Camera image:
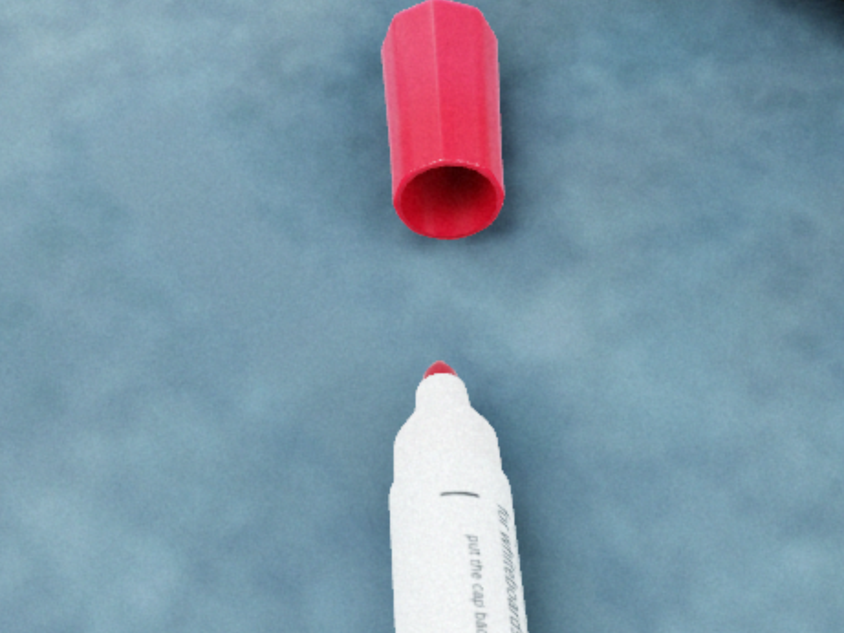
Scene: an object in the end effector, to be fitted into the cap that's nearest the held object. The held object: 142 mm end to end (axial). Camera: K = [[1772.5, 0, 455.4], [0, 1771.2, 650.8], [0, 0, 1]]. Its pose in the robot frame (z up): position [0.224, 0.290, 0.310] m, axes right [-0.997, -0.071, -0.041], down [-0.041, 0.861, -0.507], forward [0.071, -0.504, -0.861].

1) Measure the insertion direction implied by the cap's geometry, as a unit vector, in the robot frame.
[0.12, -0.99, 0.00]
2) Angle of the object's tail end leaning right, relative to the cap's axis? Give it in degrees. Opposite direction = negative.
1
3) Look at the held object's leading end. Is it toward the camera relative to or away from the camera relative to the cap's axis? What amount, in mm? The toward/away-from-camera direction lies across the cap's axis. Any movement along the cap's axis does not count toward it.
0 mm
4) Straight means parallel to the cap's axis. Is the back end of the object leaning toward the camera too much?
Yes
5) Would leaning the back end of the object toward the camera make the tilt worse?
Yes
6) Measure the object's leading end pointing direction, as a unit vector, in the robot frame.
[0.14, -0.96, -0.24]
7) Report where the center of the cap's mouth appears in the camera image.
x=448, y=201
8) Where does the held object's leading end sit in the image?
x=439, y=365
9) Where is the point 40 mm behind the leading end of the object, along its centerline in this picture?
x=456, y=576
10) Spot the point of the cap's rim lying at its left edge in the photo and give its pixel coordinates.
x=400, y=204
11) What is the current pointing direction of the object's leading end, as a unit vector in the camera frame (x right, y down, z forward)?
[-0.06, -0.71, 0.70]
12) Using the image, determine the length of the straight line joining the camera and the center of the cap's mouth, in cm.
25.2 cm
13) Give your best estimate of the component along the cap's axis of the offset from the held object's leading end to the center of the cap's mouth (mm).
29 mm
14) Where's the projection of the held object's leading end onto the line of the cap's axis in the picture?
x=458, y=364
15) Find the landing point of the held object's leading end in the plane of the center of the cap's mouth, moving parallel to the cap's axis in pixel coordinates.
x=430, y=203
